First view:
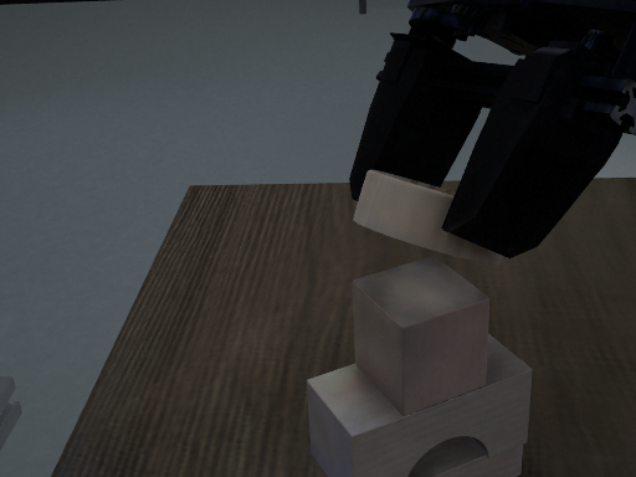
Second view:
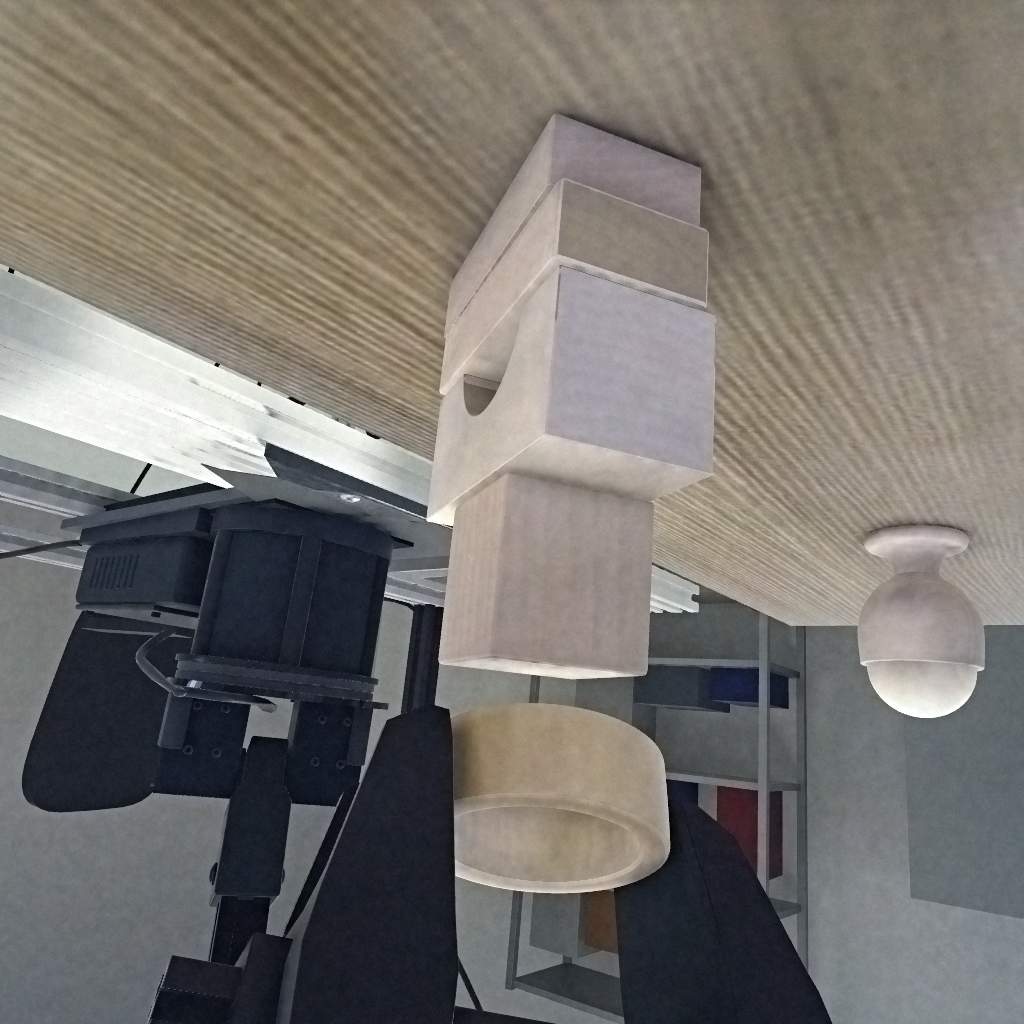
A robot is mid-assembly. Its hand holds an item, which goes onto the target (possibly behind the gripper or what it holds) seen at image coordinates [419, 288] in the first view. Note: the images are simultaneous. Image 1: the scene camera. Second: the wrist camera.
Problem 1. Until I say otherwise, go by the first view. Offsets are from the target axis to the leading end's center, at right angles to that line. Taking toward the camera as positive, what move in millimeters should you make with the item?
-1.2 mm

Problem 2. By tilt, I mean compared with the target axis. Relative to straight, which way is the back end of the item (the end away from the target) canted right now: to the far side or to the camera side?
Far side

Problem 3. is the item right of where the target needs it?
yes

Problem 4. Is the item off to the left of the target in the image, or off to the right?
It's off to the right.

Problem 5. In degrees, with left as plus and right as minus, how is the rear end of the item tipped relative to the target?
-17°

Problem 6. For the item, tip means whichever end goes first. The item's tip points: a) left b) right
a

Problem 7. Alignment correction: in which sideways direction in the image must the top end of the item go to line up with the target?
Left
